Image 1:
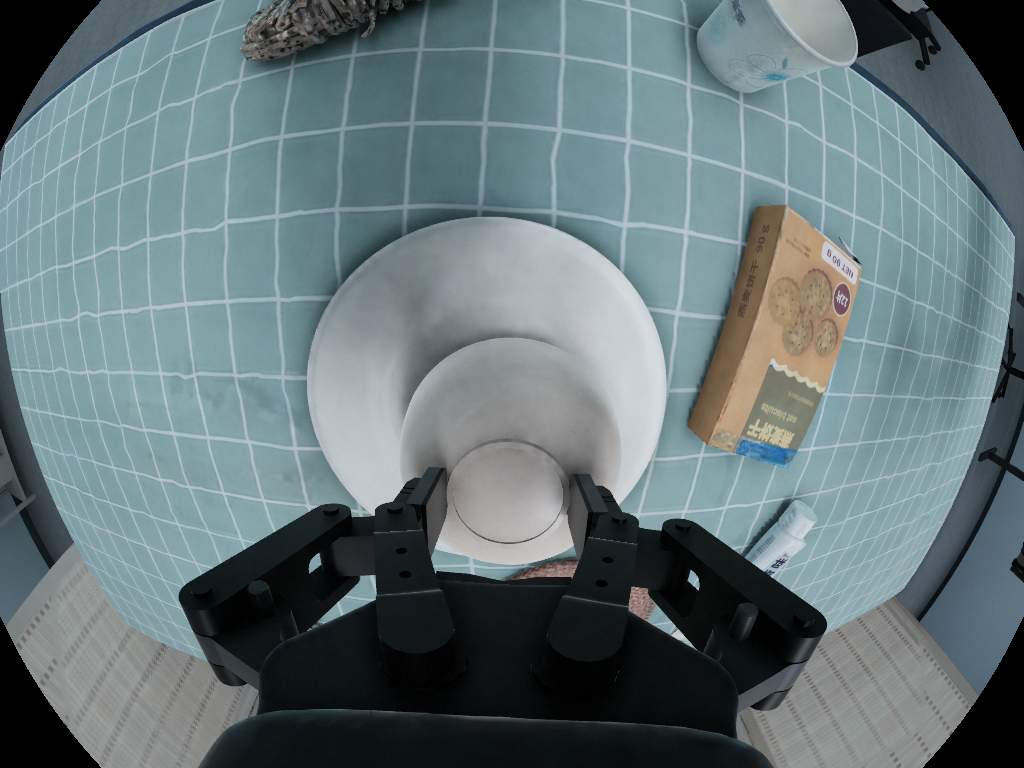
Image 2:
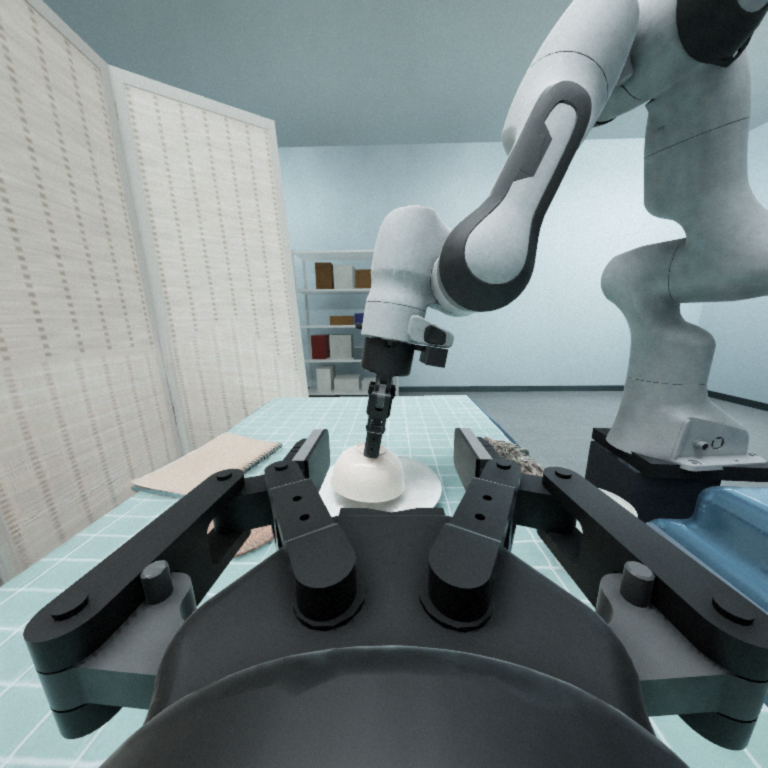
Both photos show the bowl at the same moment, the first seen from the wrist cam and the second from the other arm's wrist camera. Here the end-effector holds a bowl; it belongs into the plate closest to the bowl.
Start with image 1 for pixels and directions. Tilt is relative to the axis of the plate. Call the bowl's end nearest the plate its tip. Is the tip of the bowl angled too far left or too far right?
Too far right
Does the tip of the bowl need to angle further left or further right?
Further left
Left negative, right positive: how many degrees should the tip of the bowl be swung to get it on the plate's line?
-4.1°
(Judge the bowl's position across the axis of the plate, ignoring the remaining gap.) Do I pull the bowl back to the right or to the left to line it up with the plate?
left
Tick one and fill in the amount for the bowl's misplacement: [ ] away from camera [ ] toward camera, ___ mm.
Away from camera, 17 mm
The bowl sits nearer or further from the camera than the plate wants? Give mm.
Further, 17 mm.
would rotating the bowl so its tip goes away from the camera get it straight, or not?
no
